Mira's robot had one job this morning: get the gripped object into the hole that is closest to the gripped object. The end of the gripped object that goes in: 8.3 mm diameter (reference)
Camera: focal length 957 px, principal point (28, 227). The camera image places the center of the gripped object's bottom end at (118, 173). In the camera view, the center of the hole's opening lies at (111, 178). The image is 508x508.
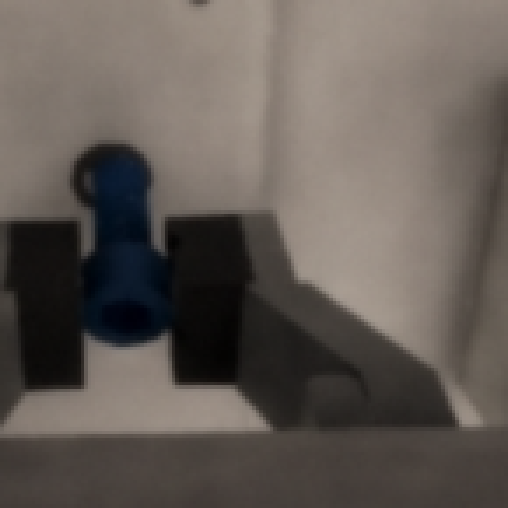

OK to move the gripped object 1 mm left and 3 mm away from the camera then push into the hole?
Not yet. Swing the gripped object's back end 7 degrees right and 13 degrees towards the camera, pivoting on its leading end. Then make that move, and guide it straight in.
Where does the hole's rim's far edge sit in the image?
(116, 202)
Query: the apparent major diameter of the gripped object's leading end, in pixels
54 px
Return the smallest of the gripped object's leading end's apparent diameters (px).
40 px
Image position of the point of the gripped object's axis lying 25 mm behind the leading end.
(124, 296)
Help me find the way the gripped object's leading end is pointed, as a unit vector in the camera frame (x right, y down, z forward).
[0.03, -0.70, 0.71]
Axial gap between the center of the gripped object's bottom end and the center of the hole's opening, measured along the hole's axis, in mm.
5 mm
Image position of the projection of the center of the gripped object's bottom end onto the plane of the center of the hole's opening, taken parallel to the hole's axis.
(114, 157)
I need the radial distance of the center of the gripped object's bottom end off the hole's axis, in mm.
4 mm
